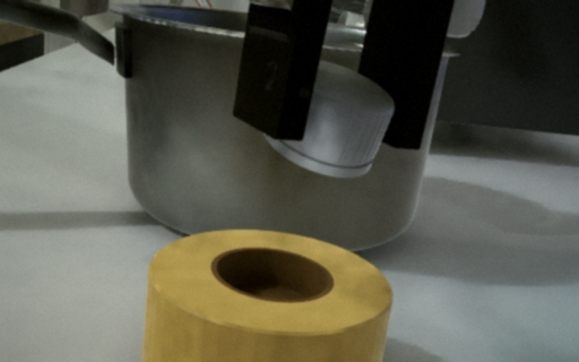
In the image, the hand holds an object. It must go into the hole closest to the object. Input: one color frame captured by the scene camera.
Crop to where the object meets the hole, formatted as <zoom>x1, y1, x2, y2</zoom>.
<zoom>140, 10, 490, 360</zoom>
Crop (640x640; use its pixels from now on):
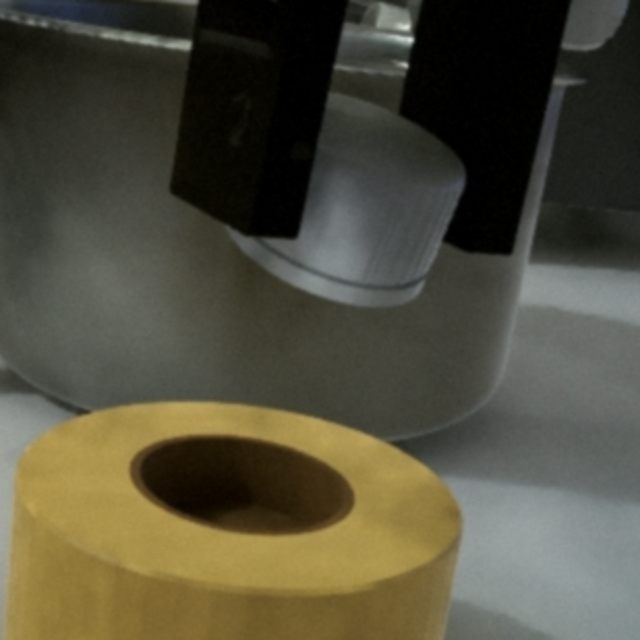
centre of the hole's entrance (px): (241, 480)
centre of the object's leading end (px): (323, 244)
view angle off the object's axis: 65 degrees
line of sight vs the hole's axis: 67 degrees
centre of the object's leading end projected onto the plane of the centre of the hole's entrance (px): (289, 490)
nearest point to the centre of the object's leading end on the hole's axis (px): (273, 235)
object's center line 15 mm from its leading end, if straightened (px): (339, 130)
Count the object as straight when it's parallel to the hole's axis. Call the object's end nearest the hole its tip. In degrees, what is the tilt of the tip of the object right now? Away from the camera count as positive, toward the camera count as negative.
+13°
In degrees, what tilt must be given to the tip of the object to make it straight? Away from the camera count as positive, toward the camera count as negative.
-13°
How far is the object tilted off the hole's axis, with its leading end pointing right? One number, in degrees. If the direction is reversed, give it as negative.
-11
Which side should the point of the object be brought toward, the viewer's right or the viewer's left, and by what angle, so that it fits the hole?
The viewer's right, 11°
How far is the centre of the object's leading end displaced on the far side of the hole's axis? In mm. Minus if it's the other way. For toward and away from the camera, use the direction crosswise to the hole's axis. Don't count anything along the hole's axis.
-1.2
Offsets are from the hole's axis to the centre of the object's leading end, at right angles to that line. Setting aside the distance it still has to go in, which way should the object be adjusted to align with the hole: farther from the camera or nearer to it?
Farther
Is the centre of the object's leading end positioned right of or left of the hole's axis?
right
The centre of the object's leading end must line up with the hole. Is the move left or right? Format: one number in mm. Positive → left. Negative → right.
6.7
